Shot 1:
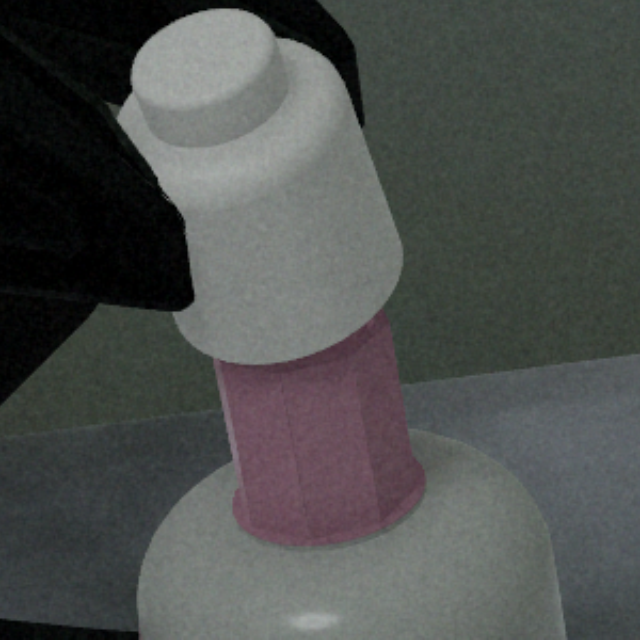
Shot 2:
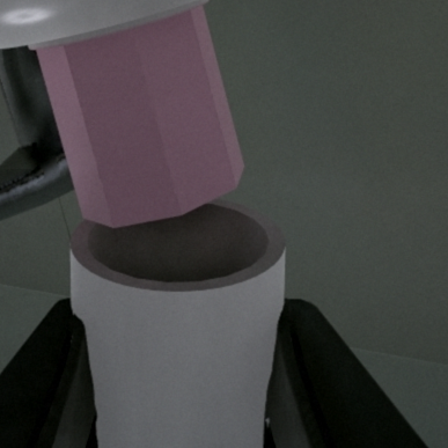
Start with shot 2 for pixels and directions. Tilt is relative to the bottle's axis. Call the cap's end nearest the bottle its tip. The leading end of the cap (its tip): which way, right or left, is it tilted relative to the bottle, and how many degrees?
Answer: Right, 15°

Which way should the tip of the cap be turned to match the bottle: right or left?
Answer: Left

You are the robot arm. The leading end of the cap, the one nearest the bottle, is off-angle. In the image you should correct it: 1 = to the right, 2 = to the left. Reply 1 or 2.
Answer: 2

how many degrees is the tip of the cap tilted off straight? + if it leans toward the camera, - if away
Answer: +7°

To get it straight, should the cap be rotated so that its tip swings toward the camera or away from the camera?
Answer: Away from the camera
